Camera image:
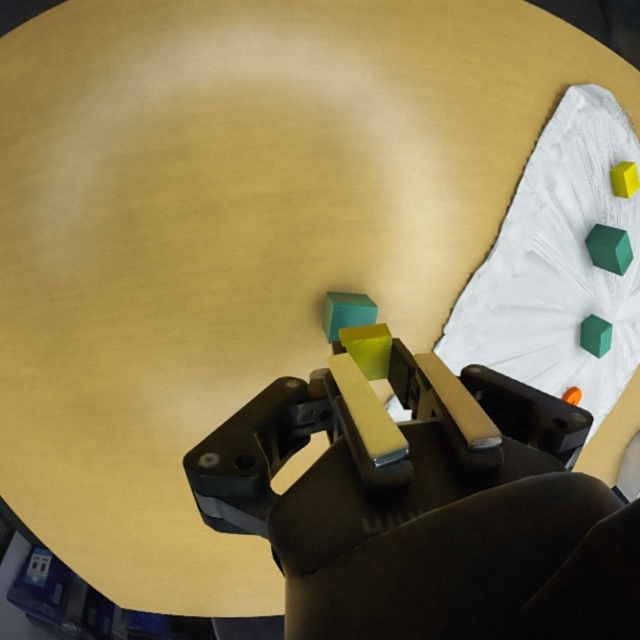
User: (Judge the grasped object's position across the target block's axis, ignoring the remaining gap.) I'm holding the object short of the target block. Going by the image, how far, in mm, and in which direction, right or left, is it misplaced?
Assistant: 2 mm, left
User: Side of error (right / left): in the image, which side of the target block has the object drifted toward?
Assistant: Left
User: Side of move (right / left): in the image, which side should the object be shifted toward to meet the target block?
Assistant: Right
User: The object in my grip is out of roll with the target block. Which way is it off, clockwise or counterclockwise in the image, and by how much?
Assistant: Counterclockwise, by 14°.
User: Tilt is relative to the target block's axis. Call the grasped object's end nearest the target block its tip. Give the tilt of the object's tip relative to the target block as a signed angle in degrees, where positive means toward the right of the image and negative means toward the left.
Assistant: +7°
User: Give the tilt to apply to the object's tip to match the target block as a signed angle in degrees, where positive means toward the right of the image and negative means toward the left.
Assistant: -7°
